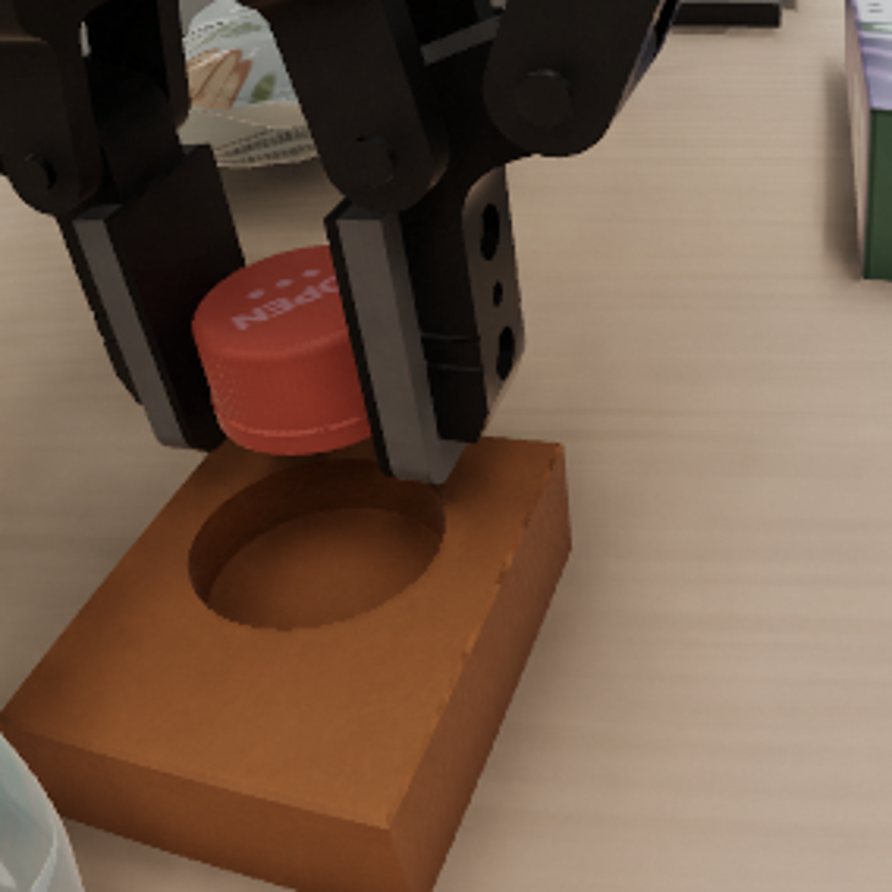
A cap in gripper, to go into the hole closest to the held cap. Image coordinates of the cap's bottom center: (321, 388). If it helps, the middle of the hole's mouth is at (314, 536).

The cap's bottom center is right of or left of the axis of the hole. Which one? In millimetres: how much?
5.8 mm right
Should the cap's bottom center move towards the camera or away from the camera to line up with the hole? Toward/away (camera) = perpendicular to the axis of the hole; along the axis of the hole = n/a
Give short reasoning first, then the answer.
Bottom at (321, 388), hole at (314, 536)
Gap along the axis ≈ 14.5 mm
Pushed straight in, it lands at (342, 475)
Its miss has a component of 52.0 px away from the camera
Scale that way ≈ 4.3 px/mm
Offset = 52.0 / 4.3 = 12.1 mm
=> towards
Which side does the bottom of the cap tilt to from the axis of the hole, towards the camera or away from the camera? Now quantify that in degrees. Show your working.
If it were straight, the cap would be seen about 60° from end-on
It's seen about 58° from end-on
Its back end leans 60 - 58 = 2° towards the camera, so its bottom points away from the camera
=> 2° away
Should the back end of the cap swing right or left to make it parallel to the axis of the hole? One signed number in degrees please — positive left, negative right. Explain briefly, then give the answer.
Bottom at (321, 388)
10 mm back along its center line: (305, 325)
If it were straight, that would be at (306, 323)
The difference has a component of 1.3 px left
At about 7.78 px/mm, that's 1.3 / 7.78 = 0.2 mm
Its back end leans asin(0.2 / 10) = 1° that way, so its bottom points right
=> -1
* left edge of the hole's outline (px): (187, 569)
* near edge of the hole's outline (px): (334, 623)
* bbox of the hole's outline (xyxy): [188, 459, 444, 629]
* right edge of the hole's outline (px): (442, 503)
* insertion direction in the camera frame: [0.14, 0.77, 0.62]
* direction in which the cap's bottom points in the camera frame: [0.15, 0.74, 0.65]
